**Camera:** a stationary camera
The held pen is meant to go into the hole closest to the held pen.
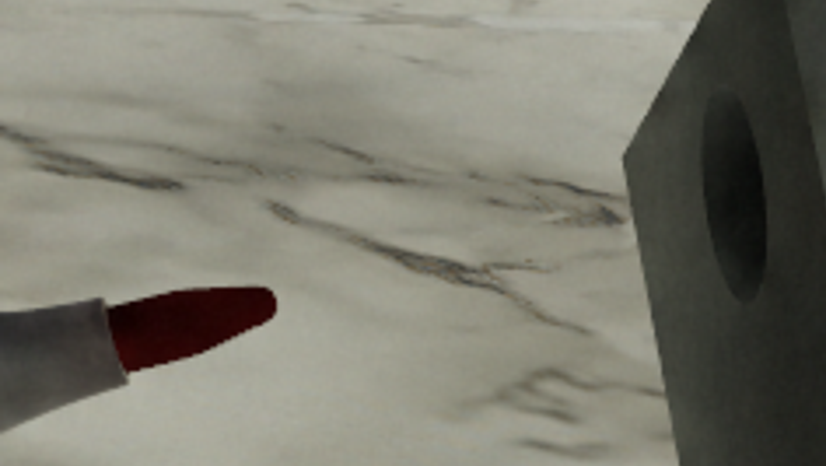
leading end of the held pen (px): [276, 300]
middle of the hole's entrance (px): [732, 194]
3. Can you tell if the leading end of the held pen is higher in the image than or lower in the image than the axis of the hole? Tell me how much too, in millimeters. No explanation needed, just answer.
lower, 3 mm
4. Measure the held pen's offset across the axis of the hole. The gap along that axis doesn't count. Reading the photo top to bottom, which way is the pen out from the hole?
Toward the bottom
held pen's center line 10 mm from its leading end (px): [43, 359]
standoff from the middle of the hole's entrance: 23 mm
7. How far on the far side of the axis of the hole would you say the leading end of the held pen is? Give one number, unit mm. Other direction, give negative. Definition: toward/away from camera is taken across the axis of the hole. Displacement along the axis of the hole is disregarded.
0
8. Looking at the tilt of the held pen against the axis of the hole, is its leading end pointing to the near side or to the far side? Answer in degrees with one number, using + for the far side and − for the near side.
-5
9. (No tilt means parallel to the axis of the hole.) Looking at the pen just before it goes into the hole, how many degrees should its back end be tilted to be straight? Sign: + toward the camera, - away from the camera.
+5°
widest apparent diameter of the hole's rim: 220 px
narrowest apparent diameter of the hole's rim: 60 px
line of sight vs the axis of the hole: 75°
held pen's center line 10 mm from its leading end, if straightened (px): [35, 329]
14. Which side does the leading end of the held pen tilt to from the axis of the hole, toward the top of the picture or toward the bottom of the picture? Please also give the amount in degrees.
up, 8°
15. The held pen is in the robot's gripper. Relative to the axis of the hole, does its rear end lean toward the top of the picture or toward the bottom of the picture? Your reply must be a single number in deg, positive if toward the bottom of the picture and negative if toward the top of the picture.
8
